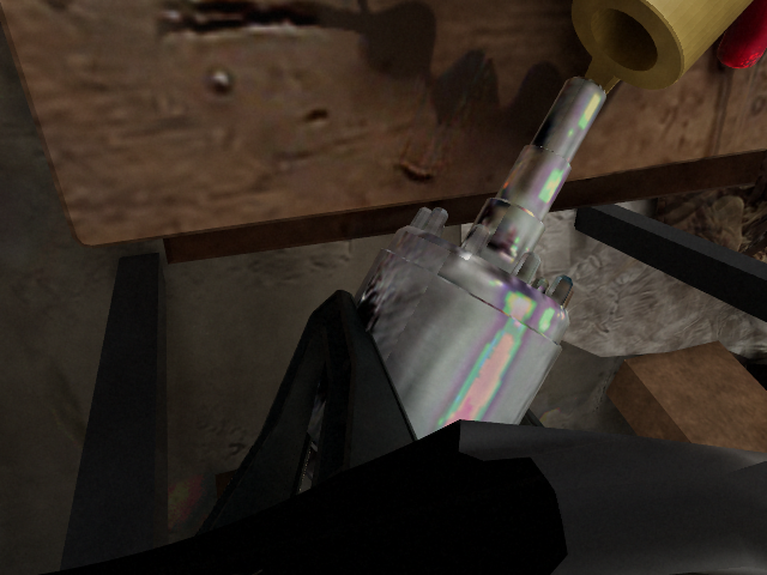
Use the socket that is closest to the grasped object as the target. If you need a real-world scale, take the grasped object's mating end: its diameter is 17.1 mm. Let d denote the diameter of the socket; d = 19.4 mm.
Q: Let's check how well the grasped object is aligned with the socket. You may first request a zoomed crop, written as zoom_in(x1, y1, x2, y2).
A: zoom_in(390, 10, 730, 350)
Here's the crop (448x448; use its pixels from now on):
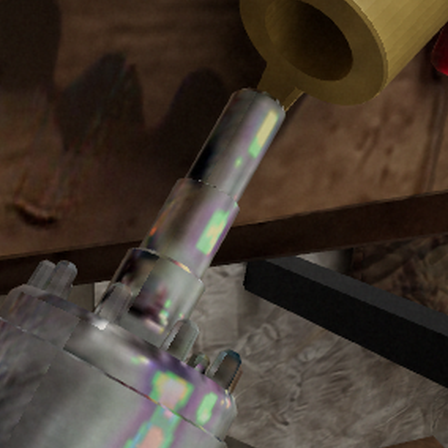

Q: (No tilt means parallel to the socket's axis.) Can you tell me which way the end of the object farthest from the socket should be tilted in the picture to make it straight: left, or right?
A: Left

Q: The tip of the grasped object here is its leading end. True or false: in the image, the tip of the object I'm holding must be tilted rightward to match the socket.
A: True

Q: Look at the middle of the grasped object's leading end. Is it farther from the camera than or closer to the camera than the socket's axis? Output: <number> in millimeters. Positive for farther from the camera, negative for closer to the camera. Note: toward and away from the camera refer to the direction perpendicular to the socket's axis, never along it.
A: 8.6

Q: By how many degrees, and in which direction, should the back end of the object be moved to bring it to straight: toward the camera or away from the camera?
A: 2°, away from the camera

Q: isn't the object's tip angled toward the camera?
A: no
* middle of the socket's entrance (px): (307, 41)
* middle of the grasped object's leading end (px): (260, 102)
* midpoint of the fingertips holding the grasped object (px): (26, 441)
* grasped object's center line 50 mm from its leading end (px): (136, 322)
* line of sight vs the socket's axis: 61°
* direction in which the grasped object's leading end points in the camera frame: [0.49, -0.87, -0.04]
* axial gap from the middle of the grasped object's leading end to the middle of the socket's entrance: 10.0 mm
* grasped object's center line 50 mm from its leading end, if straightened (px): (88, 288)
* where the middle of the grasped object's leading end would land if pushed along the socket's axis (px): (296, 64)
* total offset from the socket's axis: 8.7 mm
